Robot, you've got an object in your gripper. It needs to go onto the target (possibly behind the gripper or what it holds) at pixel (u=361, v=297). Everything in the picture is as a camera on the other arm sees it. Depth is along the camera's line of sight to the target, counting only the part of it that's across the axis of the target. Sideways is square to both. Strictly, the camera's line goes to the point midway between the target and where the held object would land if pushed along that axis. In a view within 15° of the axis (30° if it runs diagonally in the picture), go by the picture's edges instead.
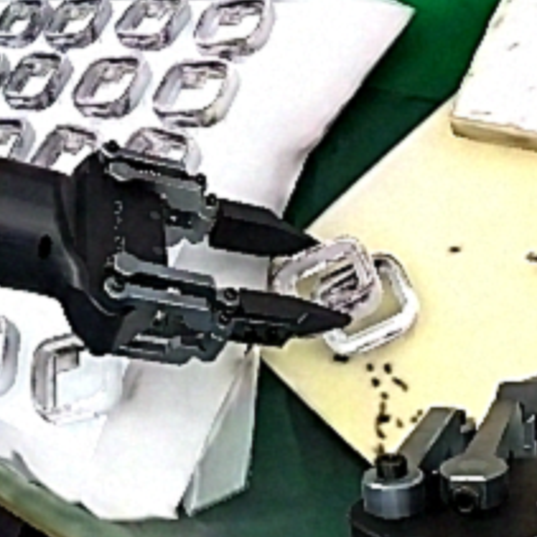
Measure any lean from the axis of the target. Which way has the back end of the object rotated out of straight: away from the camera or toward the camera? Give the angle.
Away from the camera, 7°
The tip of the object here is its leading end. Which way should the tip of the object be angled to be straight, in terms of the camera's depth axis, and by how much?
Away from the camera, 7°
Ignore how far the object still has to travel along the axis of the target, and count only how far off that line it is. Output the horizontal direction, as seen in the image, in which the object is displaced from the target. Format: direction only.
left
